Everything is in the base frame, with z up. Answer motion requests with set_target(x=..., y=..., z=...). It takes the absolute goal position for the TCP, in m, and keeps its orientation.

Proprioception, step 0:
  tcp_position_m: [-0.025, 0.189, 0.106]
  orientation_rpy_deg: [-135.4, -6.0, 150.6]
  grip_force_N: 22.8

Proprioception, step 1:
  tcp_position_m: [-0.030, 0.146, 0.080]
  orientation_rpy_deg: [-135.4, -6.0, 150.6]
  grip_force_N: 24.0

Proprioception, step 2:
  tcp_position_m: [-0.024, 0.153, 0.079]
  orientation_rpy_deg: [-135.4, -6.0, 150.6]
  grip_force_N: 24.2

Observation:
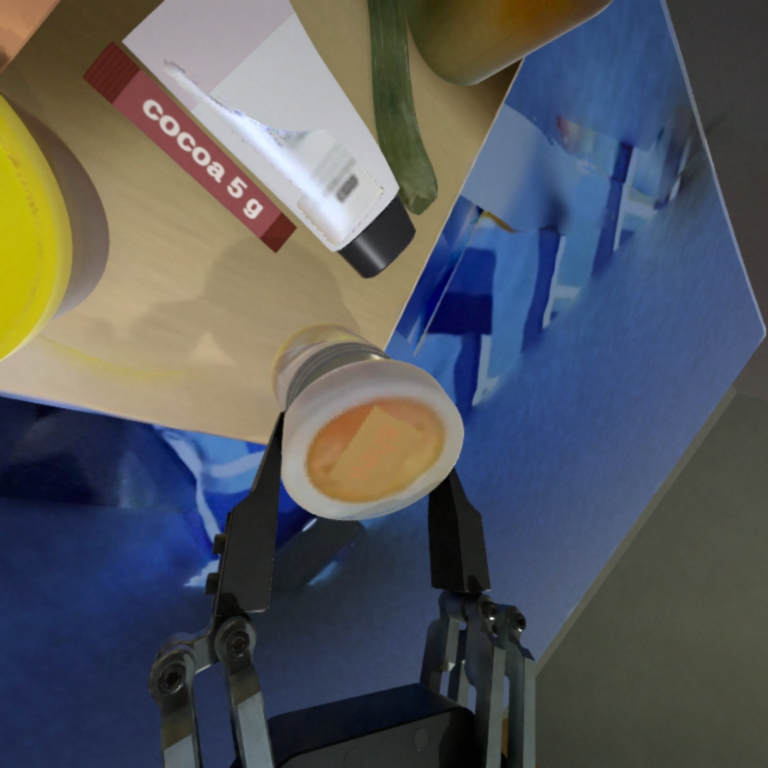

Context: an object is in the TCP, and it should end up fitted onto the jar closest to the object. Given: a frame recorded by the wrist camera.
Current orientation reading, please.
[-135.4, -6.0, 150.6]

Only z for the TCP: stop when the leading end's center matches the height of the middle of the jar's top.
set_target(x=-0.024, y=0.153, z=0.050)

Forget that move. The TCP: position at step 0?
[-0.025, 0.189, 0.106]
